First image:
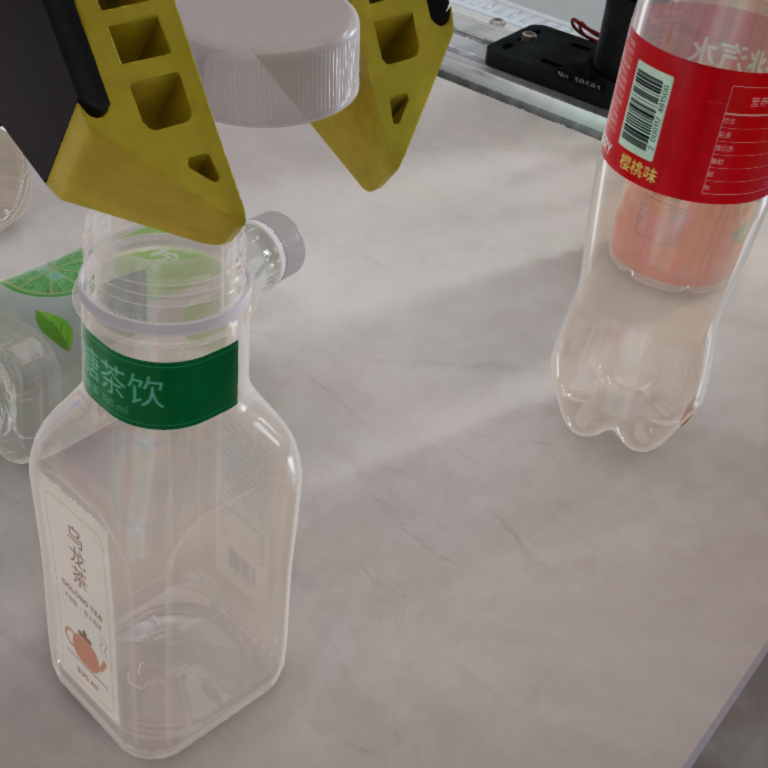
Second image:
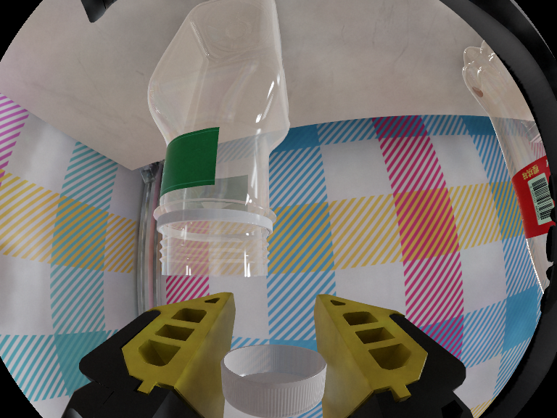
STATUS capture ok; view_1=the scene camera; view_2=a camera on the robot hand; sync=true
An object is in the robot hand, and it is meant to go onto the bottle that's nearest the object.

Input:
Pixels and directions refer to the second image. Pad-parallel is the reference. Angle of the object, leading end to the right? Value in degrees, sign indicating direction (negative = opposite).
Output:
0

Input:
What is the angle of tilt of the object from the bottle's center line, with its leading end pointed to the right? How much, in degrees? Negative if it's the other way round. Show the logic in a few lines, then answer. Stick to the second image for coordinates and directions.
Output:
Leading end at [273, 360]
10 mm back along its center line: [273, 381]
If it were straight, that would be at [275, 381]
The difference has a component of 1.7 px to the left
At about 2.54 px/mm, that's 1.7 / 2.54 = 0.7 mm
Its tail end leans asin(0.7 / 10) = 4° that way, so its leading end points to the right
Final answer: 4

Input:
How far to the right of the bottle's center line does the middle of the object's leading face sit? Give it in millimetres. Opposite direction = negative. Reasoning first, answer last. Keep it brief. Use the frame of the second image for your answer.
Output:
Leading end at [273, 360], bottle at [214, 276]
Gap along the axis ≈ 34.4 mm
Pushed straight on, it lands at [269, 274]
Its miss has a component of 54.4 px to the right
Scale that way ≈ 2.82 px/mm
Offset = 54.4 / 2.82 = 19.3 mm
Final answer: 19.3

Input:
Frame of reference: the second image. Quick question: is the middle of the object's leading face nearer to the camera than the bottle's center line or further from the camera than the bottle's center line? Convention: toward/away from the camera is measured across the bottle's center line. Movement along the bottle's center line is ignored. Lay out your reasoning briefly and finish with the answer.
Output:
The second image: leading end at [273, 360], bottle at [214, 276]
The first image: leading end at [263, 83], bottle at [165, 222]
Let g be the gap along the axis, d the offset away from the second image's camera, and s the offset to the right in the second image
s ≈ 19.2 mm
In the second image it looks 34.3 mm out along the axis: 1.0 g - 0.02 d = 34.3
In the first image it looks 29.4 mm out along the axis: 0.87 g - 0.47 d + 0.17 s = 29.4
Solving: g = 34.5 mm, d = 8.2 mm
Final answer: further
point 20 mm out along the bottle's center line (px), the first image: [164, 141]
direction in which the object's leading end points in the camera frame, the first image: [-0.05, 0.77, 0.63]
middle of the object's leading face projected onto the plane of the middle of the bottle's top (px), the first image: [257, 225]
